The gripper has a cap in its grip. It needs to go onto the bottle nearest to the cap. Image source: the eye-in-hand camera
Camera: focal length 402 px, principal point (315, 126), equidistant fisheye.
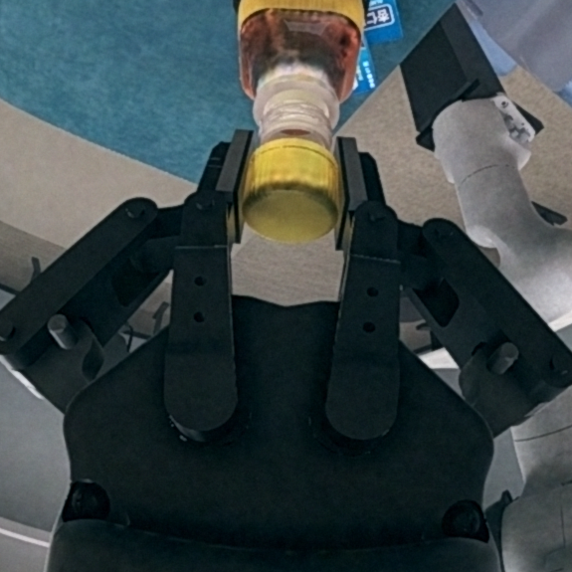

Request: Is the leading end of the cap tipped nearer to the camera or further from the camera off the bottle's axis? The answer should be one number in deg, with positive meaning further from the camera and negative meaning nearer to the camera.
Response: 2
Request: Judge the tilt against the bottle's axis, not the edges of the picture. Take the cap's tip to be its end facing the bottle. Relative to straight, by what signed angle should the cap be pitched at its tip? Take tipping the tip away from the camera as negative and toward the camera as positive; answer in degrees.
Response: +2°
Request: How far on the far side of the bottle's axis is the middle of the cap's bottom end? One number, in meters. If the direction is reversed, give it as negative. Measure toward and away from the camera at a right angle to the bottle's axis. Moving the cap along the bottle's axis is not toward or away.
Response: 0.0020
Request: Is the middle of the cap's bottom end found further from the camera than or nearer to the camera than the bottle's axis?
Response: Further
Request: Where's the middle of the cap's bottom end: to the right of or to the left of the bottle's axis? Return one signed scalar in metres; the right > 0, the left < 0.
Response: -0.0002
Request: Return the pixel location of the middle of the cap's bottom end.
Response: (293, 169)
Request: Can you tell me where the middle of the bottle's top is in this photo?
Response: (294, 150)
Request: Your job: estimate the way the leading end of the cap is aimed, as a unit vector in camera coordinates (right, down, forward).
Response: [0.01, -0.67, 0.74]
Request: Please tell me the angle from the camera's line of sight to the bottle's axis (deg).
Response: 48
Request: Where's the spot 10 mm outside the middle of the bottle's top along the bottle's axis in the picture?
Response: (293, 172)
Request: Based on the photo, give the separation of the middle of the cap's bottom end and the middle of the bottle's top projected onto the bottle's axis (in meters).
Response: 0.0068
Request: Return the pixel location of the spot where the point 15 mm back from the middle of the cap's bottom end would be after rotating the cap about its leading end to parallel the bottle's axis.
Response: (291, 205)
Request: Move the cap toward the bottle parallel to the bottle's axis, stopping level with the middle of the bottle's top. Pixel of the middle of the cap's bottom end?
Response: (293, 154)
